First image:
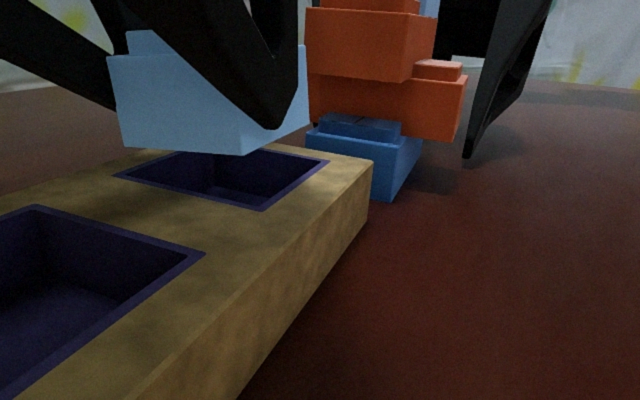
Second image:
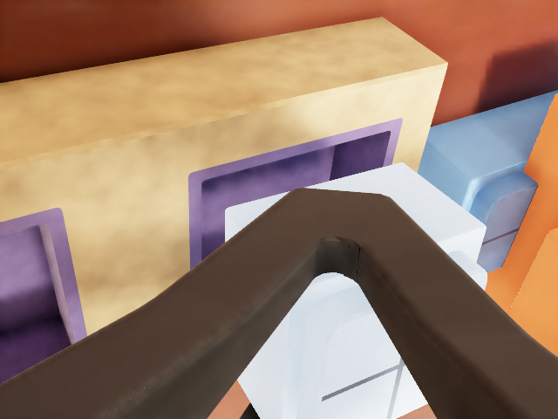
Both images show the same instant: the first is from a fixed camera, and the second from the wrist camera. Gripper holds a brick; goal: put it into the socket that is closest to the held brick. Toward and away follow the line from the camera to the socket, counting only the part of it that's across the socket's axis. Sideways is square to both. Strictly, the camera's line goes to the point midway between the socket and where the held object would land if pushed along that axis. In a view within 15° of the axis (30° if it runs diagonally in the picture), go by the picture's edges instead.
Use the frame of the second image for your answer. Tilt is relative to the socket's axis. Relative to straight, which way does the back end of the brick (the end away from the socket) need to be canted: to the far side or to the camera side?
Far side
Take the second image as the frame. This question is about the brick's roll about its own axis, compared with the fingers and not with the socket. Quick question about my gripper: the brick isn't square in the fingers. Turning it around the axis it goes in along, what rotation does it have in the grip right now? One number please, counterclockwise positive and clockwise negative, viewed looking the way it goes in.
-2°
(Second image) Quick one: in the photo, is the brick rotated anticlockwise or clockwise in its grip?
It's rotated clockwise in its grip.
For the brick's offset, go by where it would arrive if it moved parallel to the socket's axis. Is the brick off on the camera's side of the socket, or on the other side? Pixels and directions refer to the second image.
the camera's side
